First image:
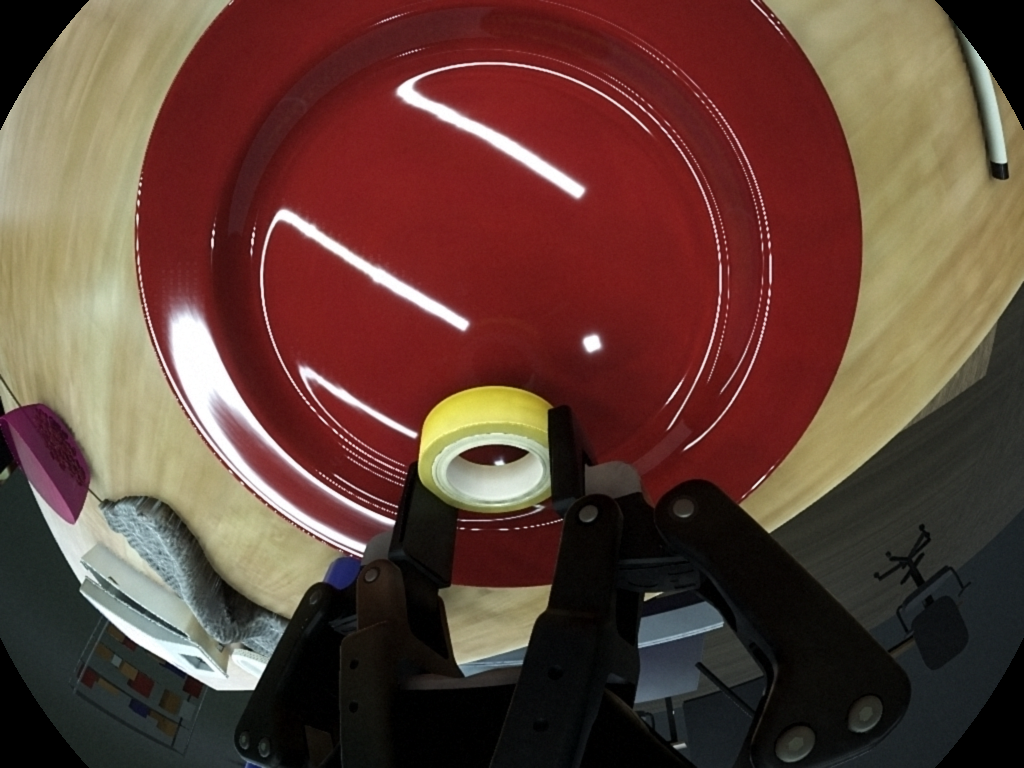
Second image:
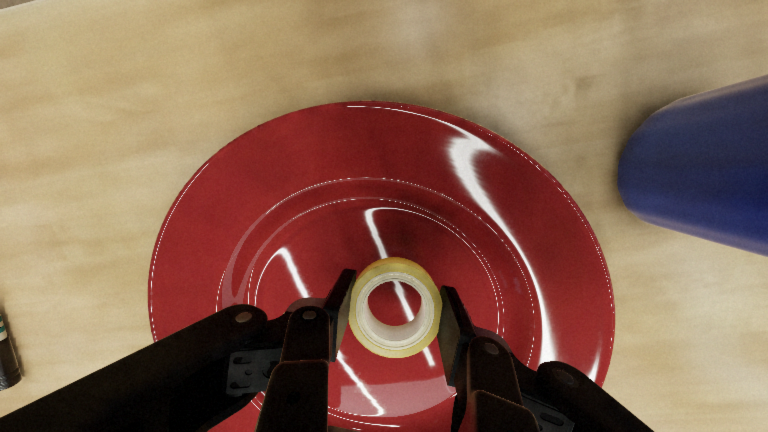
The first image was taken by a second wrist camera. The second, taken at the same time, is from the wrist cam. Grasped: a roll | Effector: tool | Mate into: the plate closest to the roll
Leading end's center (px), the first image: (493, 438)
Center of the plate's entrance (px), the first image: (468, 328)
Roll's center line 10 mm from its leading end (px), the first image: (494, 463)
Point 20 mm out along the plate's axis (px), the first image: (457, 360)
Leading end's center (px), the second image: (394, 299)
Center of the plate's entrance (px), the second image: (368, 341)
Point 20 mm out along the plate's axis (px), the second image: (363, 370)
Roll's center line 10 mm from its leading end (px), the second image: (394, 307)
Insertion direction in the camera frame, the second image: [0.07, -0.21, 0.98]
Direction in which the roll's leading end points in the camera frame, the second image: [0.03, -0.02, 1.00]
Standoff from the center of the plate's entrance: 6.3 mm
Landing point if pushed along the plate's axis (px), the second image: (394, 292)
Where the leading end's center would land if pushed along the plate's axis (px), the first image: (494, 426)

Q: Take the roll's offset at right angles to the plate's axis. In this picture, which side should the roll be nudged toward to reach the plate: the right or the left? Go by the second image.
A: It should be nudged toward the left.

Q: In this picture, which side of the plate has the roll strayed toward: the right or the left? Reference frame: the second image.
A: It has strayed toward the right.

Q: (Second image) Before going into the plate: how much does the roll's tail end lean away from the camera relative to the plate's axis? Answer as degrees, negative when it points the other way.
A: -11

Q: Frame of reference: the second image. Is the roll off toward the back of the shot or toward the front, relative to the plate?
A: Toward the front

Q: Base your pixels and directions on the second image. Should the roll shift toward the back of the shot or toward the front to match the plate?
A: Toward the back
